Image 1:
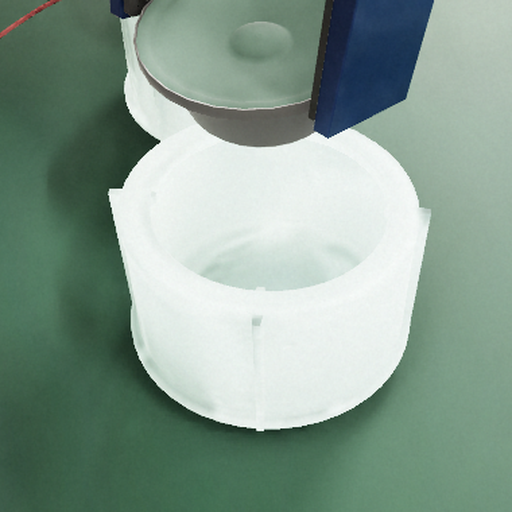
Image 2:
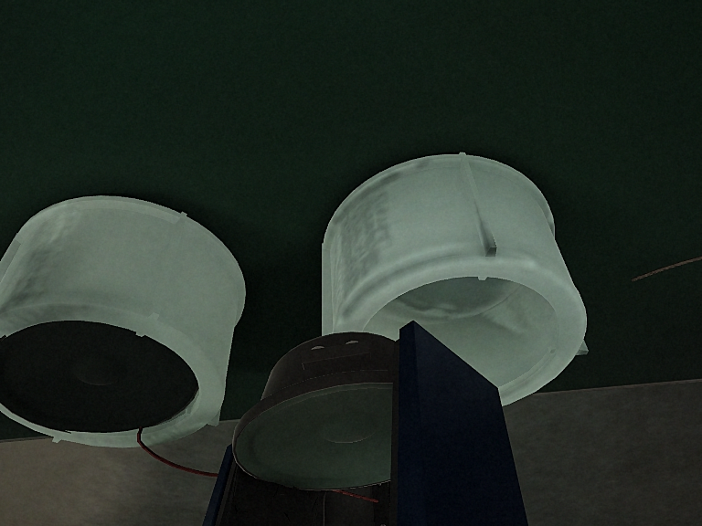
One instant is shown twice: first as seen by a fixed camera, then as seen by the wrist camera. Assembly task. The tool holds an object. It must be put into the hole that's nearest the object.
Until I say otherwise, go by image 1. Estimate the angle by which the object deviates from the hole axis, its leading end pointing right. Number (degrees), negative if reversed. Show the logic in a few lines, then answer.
Leading end at (266,100)
10 mm back along its center line: (262,64)
If it were straight, that would be at (265,62)
The difference has a component of 3.5 px left
At about 4.61 px/mm, that's 3.5 / 4.61 = 0.8 mm
Its rear end leans asin(0.8 / 10) = 5° that way, so its leading end points right
Answer: 5

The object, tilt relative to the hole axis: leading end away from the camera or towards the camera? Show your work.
Leading end at (266,100)
10 mm back along its center line: (262,64)
If it were straight, that would be at (265,62)
The difference has a component of 2.2 px towards the camera
At about 2.63 px/mm, that's 2.2 / 2.63 = 0.8 mm
Its rear end leans asin(0.8 / 10) = 5° that way, so its leading end points away from the camera
Answer: Away

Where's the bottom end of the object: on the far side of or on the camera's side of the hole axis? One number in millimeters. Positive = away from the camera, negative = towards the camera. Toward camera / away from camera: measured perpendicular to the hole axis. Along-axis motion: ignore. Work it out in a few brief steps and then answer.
Image 1: leading end at (266,100), hole at (271,200)
Image 2: leading end at (341,368), hole at (457,349)
Let g be the gap along the axis, d the offset away from image 1's camera, and s the offset to the right in image 1
s ≈ -0.7 mm
In image 1 it looks 22.4 mm out along the axis: 0.74 g + 0.67 d = 22.4
In image 2 it looks -28.1 mm across the axis (right is positive): -0.97 d + 0.26 s = -28.1
Solving: g = 4.2 mm, d = 28.8 mm
Answer: 28.8

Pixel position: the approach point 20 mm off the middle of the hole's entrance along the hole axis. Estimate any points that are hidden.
(269,121)

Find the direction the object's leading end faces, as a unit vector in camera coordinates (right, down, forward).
[0.00, 0.56, 0.83]

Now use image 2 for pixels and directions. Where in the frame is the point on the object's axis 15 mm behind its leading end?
(349,424)

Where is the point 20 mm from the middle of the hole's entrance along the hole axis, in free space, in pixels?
(473,420)

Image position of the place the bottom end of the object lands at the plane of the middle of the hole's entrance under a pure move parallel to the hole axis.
(341,354)

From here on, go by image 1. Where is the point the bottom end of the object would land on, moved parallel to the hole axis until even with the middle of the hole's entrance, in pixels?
(266,115)
